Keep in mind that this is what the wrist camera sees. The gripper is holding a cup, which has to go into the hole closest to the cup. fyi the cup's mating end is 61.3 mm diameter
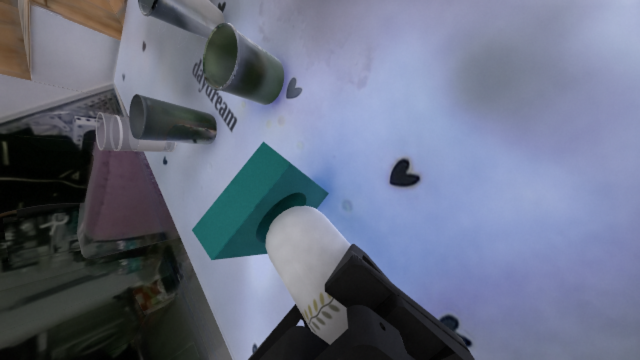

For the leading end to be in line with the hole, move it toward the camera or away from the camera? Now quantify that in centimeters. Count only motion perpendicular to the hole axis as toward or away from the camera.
Hard to tell from this view: probably between 0.20 cm away and 1.20 cm away. I'd look again from closer, or from another side.
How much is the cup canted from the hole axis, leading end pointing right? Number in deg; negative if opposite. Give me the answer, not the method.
8
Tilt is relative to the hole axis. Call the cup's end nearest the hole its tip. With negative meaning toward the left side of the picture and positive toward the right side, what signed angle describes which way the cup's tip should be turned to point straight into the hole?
-8°
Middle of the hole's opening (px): (283,217)
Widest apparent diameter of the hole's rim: 66 px
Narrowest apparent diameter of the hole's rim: 28 px
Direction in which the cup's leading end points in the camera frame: [-0.61, -0.64, 0.47]
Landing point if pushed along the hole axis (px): (281,215)
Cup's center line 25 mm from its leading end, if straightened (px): (304,238)
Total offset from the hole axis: 0.81 cm
